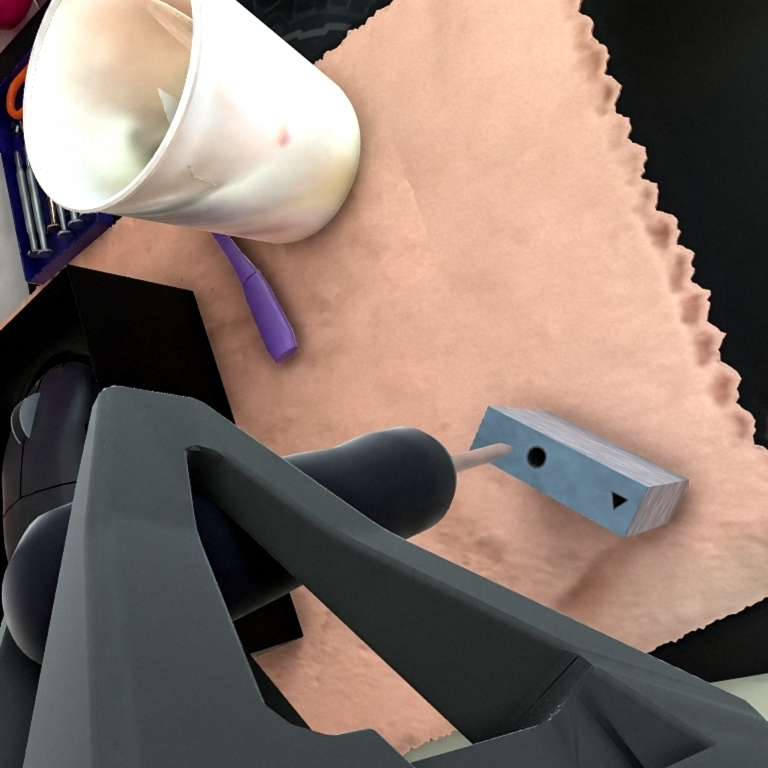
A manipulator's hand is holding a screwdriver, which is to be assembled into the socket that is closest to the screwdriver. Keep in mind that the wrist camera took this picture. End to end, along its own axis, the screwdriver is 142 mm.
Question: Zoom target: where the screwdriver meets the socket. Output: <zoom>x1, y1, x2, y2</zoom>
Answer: <zoom>440, 370, 560, 490</zoom>
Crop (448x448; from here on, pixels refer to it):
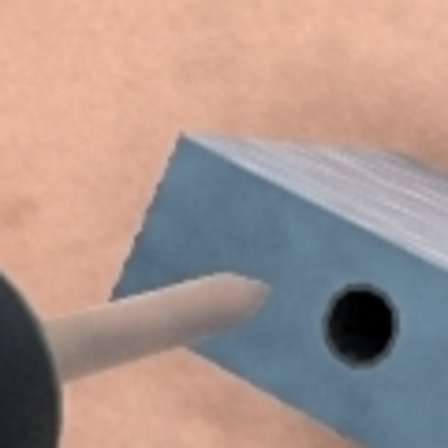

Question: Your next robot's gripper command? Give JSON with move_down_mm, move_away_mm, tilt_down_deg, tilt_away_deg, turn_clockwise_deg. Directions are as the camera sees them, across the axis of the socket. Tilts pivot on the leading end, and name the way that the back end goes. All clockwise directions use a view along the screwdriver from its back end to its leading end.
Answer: {"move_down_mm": 2.7, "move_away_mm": -1.5, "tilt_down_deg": -6, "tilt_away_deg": 5, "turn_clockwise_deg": 0}

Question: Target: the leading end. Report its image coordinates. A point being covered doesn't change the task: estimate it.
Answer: (263, 290)

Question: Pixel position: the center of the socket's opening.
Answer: (360, 325)

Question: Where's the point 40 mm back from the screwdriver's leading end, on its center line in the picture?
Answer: (29, 368)

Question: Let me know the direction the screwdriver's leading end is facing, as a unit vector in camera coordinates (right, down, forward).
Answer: [0.49, -0.04, 0.87]

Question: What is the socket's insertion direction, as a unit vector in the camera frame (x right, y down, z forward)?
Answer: [0.56, 0.06, 0.82]

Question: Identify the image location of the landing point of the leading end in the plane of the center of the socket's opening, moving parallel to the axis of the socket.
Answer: (340, 289)

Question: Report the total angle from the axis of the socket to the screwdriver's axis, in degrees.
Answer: 8°
